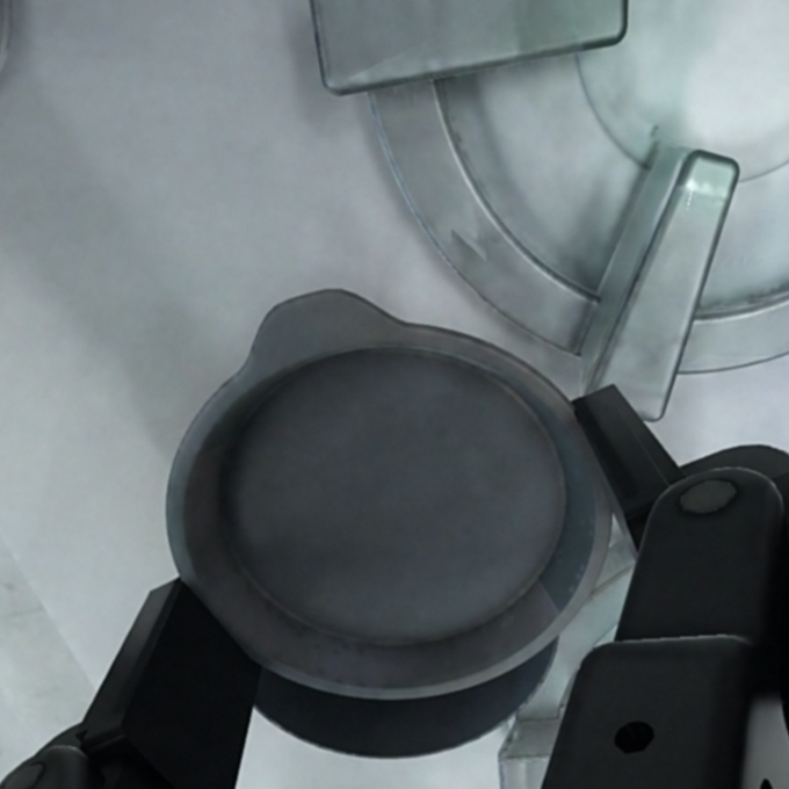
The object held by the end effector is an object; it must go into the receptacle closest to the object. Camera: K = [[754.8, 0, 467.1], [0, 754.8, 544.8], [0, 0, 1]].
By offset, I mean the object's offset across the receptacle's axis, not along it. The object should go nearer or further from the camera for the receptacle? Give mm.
Further, 29 mm.

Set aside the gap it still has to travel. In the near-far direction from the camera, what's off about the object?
It's too near the camera.

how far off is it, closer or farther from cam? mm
closer, 29 mm

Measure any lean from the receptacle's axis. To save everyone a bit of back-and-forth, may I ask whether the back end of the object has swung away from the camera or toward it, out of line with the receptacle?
Away

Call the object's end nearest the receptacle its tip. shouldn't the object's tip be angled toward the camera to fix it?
no
